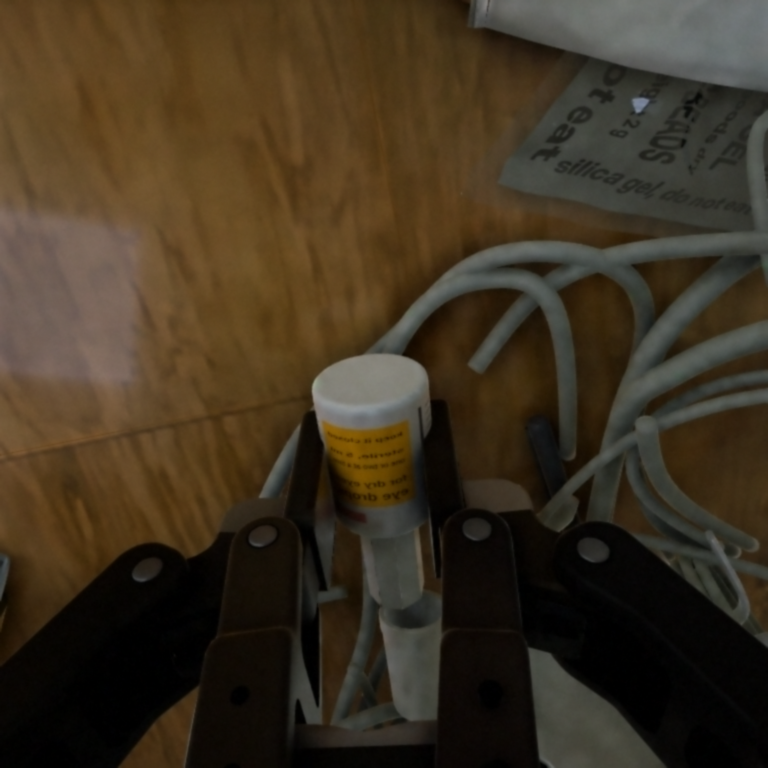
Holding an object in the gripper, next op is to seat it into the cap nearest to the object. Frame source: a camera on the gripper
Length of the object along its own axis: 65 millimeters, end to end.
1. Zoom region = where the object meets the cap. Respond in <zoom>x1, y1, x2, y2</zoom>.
<zoom>280, 320, 610, 650</zoom>
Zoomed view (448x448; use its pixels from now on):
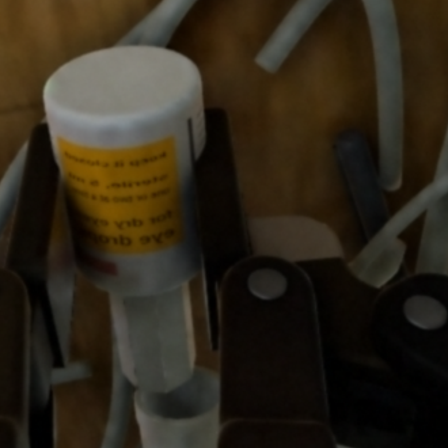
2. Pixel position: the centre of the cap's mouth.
[181, 392]
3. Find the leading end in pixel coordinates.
[159, 363]
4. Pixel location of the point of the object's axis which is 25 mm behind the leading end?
[146, 267]
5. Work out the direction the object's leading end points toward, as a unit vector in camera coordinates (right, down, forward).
[0.10, 0.87, 0.47]
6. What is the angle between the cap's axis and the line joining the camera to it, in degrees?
55 deg
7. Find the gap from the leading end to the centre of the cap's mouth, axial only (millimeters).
7.4 mm
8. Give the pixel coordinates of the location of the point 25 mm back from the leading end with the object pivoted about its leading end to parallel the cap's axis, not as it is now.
[146, 247]
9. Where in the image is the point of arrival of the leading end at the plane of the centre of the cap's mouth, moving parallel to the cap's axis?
[162, 395]
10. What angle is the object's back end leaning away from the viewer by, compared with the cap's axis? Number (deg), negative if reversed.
-15
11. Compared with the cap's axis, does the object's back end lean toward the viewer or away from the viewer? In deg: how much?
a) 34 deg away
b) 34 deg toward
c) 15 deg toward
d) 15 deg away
c
